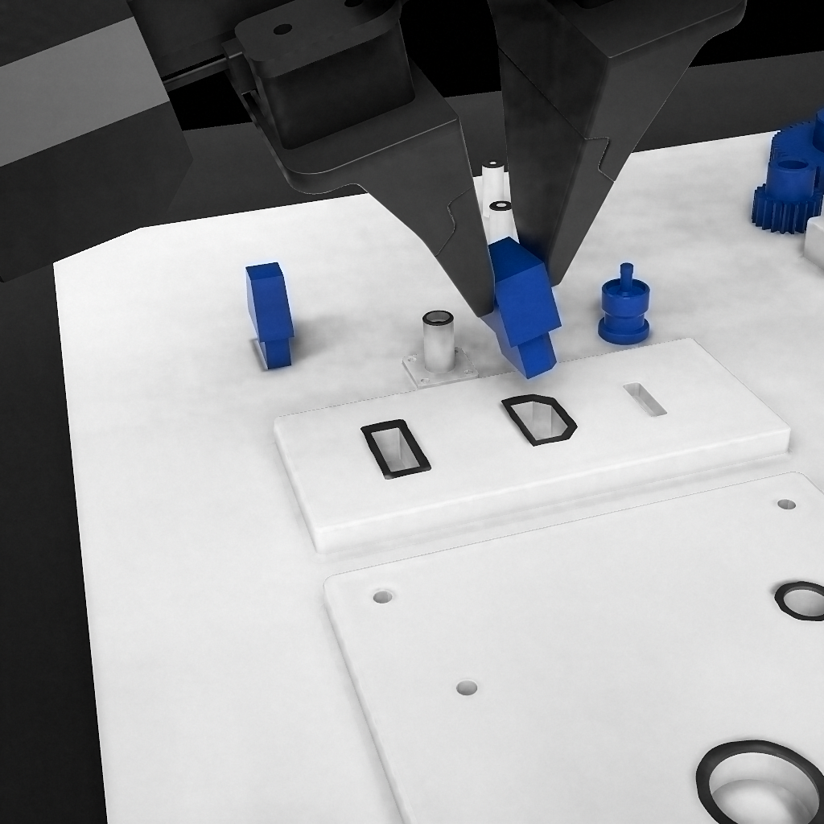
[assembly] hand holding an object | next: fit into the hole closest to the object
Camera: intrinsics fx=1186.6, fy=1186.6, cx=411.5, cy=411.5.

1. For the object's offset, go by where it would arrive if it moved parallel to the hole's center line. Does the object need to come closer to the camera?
No.
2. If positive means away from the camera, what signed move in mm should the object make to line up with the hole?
+9 mm
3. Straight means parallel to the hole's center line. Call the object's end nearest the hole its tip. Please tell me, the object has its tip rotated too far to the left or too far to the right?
Too far to the right.
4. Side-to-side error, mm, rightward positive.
-3 mm
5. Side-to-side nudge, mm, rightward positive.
3 mm
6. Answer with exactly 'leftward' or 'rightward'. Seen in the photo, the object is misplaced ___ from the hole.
leftward
